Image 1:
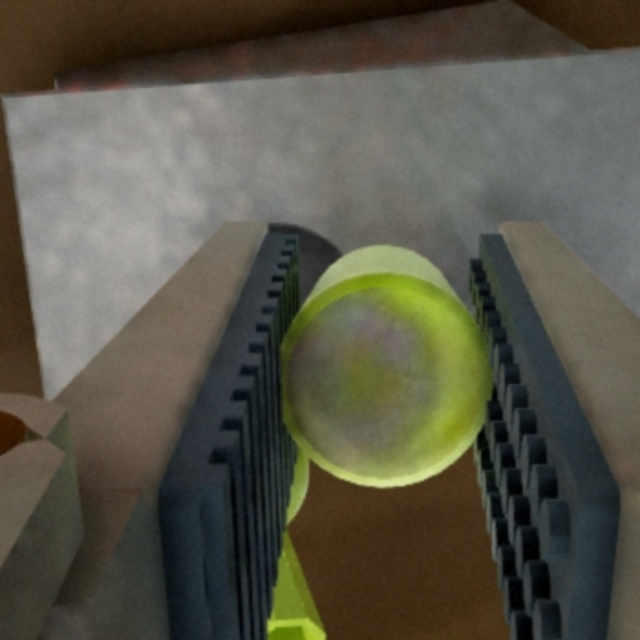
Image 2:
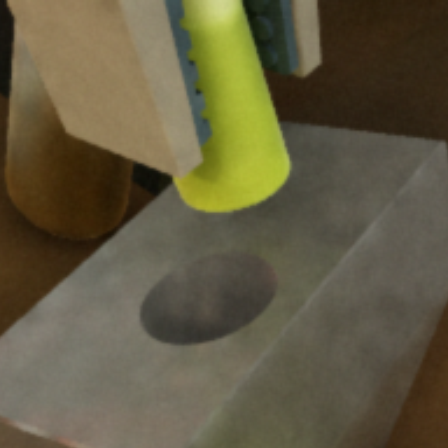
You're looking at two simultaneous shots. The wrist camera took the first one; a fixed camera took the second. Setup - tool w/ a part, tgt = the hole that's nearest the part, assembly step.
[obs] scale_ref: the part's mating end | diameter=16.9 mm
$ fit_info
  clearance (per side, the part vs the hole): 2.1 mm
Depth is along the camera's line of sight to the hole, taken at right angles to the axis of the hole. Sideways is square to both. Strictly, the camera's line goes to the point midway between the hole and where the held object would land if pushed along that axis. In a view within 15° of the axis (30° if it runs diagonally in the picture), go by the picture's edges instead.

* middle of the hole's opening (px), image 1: (277, 310)
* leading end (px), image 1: (382, 320)
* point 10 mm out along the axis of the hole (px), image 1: (269, 320)
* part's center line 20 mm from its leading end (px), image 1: (383, 349)
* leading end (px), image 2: (236, 181)
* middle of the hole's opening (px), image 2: (208, 296)
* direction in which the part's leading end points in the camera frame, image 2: [0.16, 0.72, 0.67]
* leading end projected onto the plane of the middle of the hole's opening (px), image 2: (260, 245)
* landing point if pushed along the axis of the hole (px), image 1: (381, 307)

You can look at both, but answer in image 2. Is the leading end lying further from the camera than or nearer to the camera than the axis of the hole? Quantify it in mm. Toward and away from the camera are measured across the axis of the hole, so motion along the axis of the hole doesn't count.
8.0 mm further
